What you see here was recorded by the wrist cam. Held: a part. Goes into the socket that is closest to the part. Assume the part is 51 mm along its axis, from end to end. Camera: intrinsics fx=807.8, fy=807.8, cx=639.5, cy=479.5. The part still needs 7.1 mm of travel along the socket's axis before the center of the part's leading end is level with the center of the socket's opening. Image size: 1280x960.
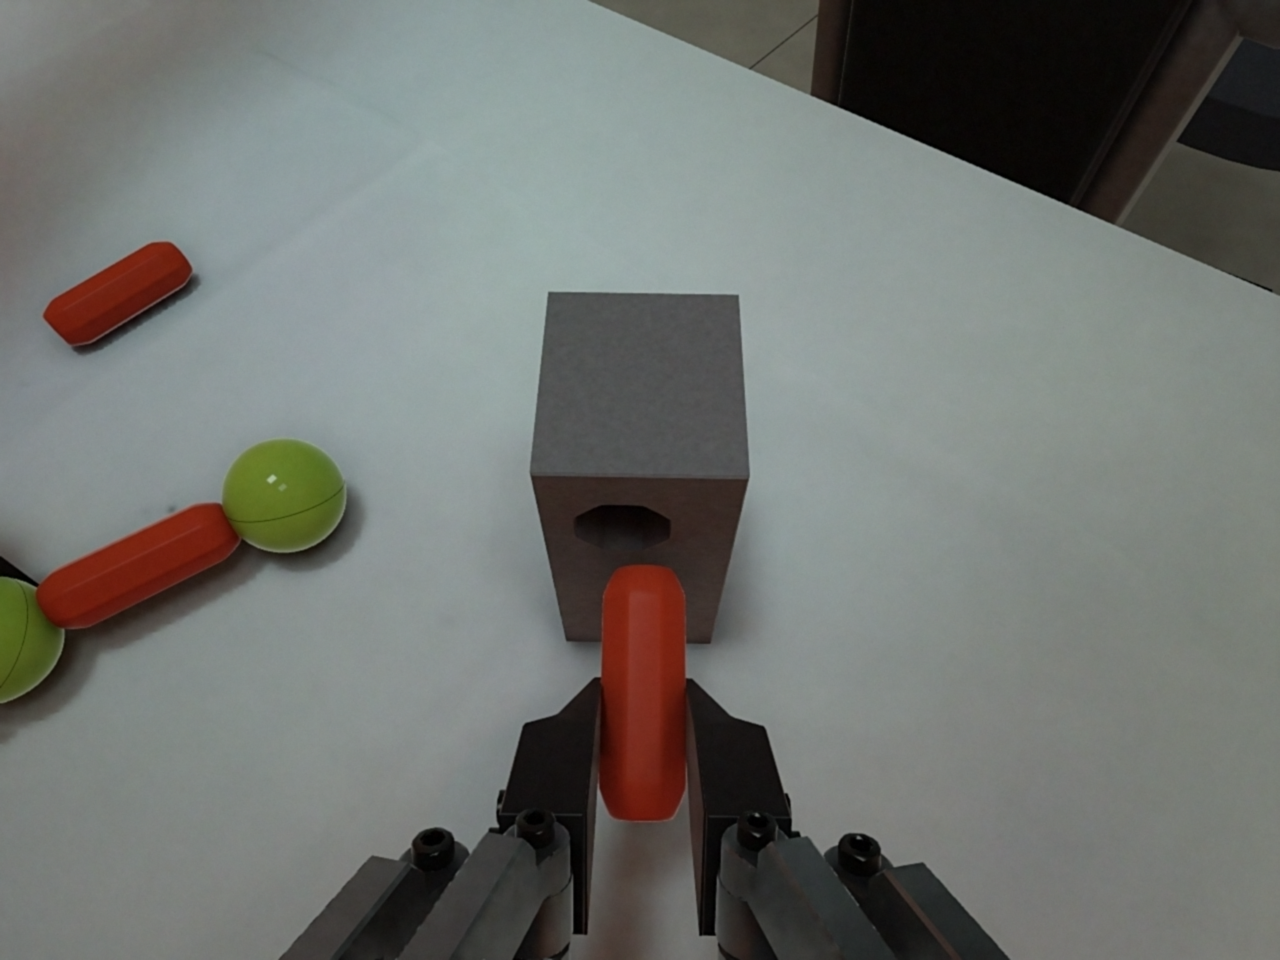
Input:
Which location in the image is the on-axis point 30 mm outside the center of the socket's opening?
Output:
[618, 662]
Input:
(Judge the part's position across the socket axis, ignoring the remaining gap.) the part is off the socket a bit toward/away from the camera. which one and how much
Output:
away, 5.9 mm
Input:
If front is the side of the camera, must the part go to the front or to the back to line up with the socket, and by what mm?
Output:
To the front, 5.9 mm.
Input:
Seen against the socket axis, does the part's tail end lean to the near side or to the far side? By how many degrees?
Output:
far side, 12°
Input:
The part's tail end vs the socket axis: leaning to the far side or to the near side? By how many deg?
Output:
far side, 12°
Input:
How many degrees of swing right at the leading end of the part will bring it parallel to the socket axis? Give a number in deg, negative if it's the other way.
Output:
1
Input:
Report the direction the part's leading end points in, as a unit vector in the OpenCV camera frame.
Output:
[0.01, -0.95, 0.32]
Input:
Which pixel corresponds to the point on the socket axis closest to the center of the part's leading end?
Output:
[621, 558]
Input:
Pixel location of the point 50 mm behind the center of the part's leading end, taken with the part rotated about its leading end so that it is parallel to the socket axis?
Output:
[640, 812]
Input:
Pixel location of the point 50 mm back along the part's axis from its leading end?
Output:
[641, 815]
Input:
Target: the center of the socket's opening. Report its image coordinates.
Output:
[622, 528]
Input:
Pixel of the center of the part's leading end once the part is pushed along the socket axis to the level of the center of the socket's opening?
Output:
[644, 541]
